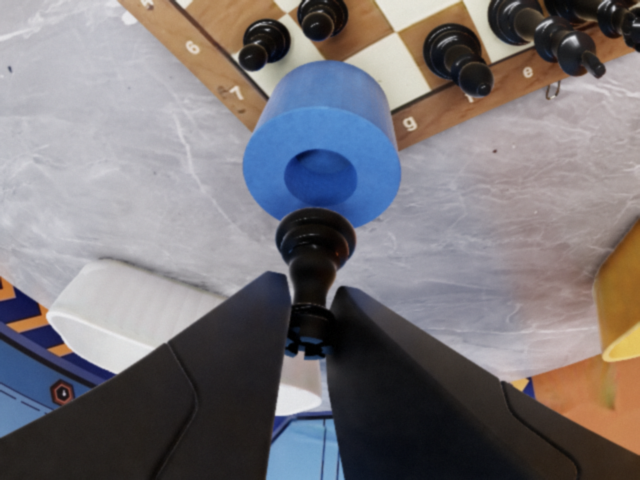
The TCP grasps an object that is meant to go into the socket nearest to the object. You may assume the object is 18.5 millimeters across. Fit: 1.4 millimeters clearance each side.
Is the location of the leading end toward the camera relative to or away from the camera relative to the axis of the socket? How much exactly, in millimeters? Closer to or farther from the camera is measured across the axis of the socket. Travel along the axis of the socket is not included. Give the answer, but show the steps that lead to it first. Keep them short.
Leading end at (316, 235), socket at (320, 179)
Gap along the axis ≈ 24.3 mm
Pushed straight in, it lands at (323, 171)
Its miss has a component of 9.0 px toward the camera
Scale that way ≈ 2.73 px/mm
Offset = 9.0 / 2.73 = 3.3 mm
Final answer: Toward, 3.3 mm
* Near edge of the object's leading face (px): (320, 205)
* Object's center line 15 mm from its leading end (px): (310, 289)
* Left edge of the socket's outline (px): (283, 175)
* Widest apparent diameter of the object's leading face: 80 px
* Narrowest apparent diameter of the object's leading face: 55 px
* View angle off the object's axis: 46°
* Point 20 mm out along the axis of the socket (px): (314, 230)
